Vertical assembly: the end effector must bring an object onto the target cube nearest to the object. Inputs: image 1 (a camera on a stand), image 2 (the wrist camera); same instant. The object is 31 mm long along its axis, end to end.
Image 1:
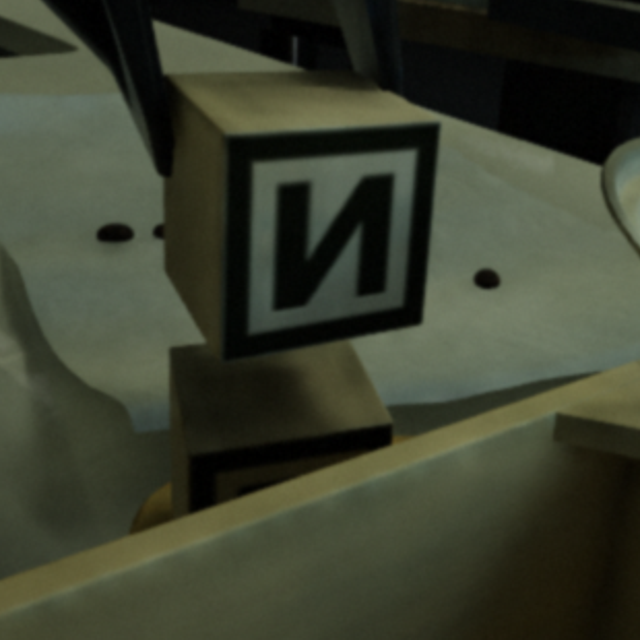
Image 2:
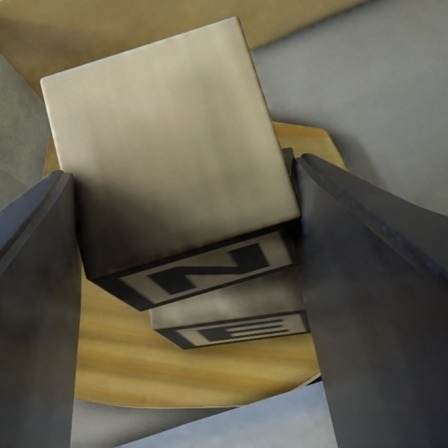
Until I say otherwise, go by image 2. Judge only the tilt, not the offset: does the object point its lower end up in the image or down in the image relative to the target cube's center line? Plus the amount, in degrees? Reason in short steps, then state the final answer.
Lower end at [201, 200]
30 mm back along its center line: [167, 144]
If it were straight, that would be at [166, 144]
The difference has a component of 0.2 px up in the image
At about 7.19 px/mm, that's 0.2 / 7.19 = 0.0 mm
Its rear end leans asin(0.0 / 30) = 0° that way
=> 0°
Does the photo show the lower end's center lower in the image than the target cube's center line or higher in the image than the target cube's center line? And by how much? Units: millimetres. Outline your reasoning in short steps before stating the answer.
Lower end at [201, 200], target cube at [222, 236]
Gap along the axis ≈ 15.6 mm
Pushed straight on, it lands at [215, 221]
Its miss has a component of 15.2 px up in the image
Scale that way ≈ 5.58 px/mm
Offset = 15.2 / 5.58 = 2.7 mm
=> 2.7 mm higher
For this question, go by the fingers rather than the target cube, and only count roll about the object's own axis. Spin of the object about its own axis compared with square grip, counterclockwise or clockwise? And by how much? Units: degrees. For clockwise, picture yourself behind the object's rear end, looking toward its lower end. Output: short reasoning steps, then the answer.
Across its lower end, its midline runs from [116, 226] to [287, 173]
Square in the fingers, that would run from [114, 209] to [291, 190]
So it's rolled about 11° counterclockwise
=> 11° counterclockwise
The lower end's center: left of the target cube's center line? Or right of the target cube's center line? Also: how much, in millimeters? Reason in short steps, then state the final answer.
Lower end at [201, 200], target cube at [222, 236]
Gap along the axis ≈ 15.6 mm
Pushed straight on, it lands at [215, 221]
Its miss has a component of 7.1 px left
Scale that way ≈ 5.65 px/mm
Offset = 7.1 / 5.65 = 1.3 mm
=> 1.3 mm left
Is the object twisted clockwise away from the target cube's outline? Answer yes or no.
No
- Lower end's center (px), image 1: [290, 298]
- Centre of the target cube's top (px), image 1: [277, 381]
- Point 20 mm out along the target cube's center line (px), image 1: [280, 263]
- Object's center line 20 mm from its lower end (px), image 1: [293, 170]
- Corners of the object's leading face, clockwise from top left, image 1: [163, 272], [343, 247], [424, 326], [218, 367]
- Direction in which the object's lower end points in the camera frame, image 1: [-0.11, 0.94, 0.33]
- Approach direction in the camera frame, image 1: [-0.11, 0.94, 0.32]
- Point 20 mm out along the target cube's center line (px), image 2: [205, 209]
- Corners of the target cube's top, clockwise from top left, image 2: [133, 171], [292, 145], [319, 307], [149, 331]
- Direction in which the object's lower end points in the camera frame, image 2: [0.19, 0.32, 0.93]
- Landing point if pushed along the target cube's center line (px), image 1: [286, 390]
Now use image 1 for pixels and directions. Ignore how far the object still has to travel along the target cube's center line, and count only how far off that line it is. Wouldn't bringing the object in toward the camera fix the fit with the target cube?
No
